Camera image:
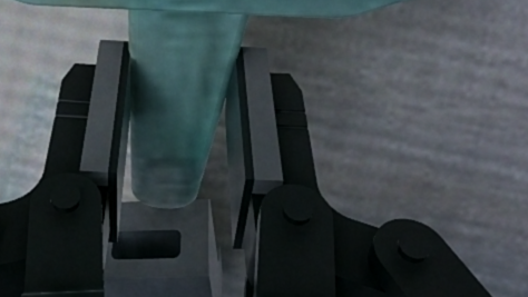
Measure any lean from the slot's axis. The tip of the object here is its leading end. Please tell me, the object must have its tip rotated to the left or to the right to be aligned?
To the right.

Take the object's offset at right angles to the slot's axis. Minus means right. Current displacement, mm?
-7.7 mm

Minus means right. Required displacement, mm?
7.7 mm

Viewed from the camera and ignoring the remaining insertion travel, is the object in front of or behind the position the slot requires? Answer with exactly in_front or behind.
in_front

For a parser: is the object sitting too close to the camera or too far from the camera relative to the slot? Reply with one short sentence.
It is too close to the camera.

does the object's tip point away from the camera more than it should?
yes
